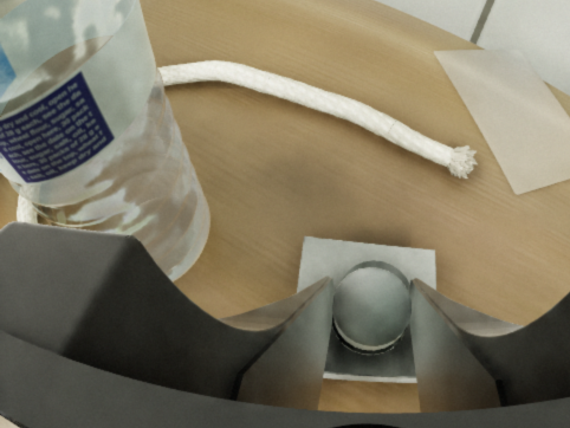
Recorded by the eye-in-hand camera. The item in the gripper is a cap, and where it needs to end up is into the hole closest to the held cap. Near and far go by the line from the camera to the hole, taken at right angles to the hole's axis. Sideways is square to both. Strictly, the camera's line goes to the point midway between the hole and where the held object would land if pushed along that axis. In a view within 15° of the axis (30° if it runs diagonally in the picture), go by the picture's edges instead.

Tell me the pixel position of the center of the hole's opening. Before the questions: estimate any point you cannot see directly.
[376, 297]

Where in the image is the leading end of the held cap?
[369, 315]

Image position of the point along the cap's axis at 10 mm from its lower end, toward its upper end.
[372, 308]

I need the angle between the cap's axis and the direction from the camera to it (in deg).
16 degrees

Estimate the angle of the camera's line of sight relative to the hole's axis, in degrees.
19 degrees

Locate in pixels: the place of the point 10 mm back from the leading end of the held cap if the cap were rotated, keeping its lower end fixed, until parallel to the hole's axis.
[373, 308]

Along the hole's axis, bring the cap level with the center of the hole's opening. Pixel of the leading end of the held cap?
[368, 316]

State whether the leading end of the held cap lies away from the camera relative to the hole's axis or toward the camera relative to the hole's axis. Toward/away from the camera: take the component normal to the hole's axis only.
toward

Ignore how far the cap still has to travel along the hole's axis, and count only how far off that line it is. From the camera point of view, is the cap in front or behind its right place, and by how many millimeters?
In front, 8.3 mm
